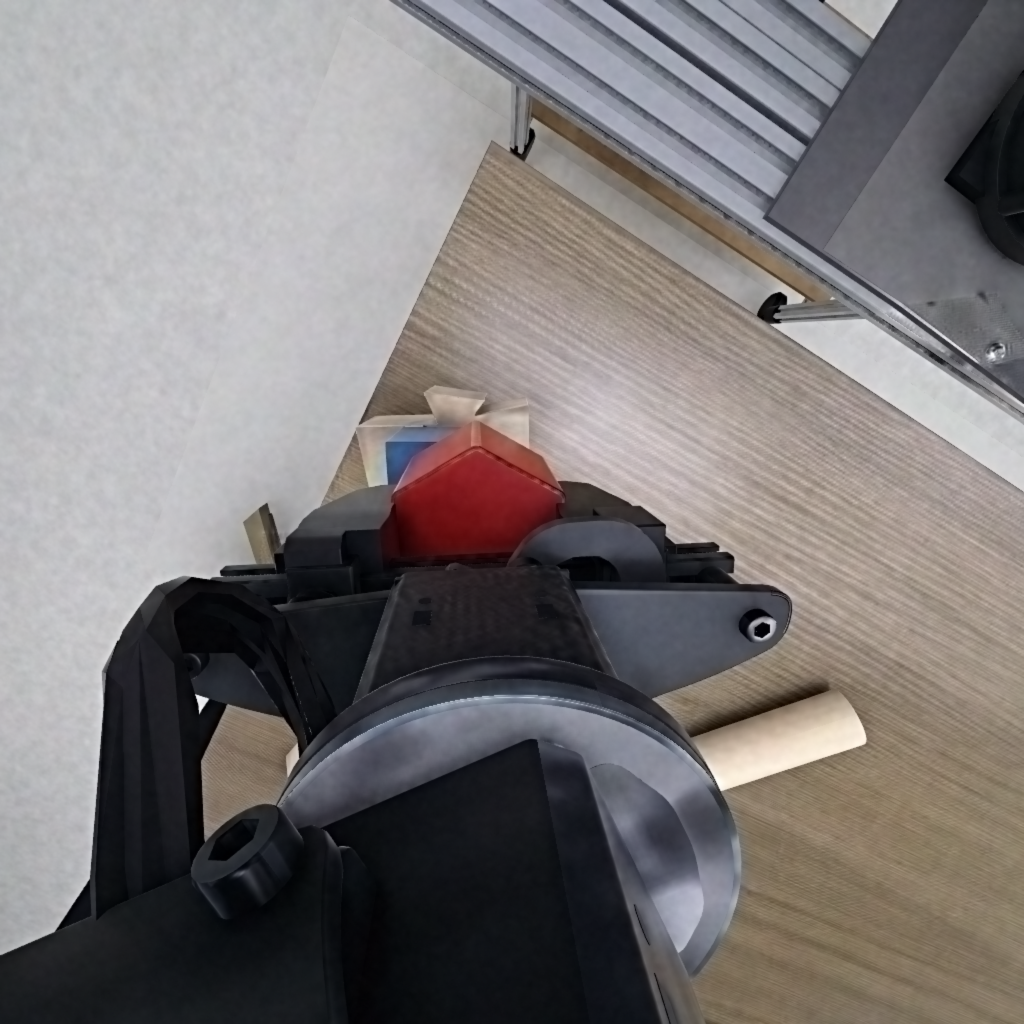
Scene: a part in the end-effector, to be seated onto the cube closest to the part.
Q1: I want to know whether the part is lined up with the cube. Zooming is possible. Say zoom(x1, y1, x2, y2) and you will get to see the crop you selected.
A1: zoom(320, 340, 620, 640)
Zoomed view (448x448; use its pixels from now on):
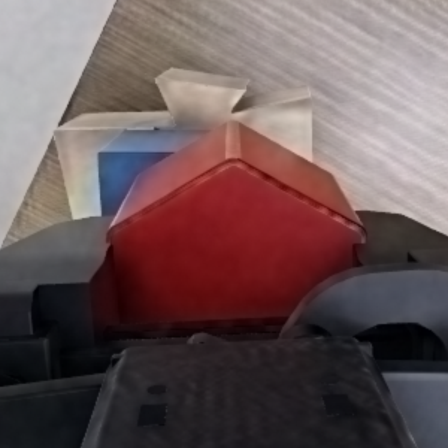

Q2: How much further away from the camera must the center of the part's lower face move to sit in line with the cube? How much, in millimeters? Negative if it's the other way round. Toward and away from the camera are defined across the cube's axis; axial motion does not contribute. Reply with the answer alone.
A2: 4.2

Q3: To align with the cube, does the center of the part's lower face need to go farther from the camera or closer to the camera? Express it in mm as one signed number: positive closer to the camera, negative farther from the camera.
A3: -4.2

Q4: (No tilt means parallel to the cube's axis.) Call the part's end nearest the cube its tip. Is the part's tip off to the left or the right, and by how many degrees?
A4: The left, 3°

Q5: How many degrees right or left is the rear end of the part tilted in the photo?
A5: 3° right.

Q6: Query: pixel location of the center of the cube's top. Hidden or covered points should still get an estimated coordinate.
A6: x=173, y=225

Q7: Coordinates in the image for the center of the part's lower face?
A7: x=235, y=230

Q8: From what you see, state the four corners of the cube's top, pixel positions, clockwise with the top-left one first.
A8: x=95, y=150, x=246, y=151, x=247, y=295, x=105, y=295

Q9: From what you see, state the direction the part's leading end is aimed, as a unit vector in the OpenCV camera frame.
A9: [-0.07, -0.30, 0.95]

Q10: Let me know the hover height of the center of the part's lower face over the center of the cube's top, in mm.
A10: 3.9

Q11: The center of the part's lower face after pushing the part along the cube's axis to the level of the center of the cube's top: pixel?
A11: x=236, y=225

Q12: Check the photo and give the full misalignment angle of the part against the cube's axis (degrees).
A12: 3
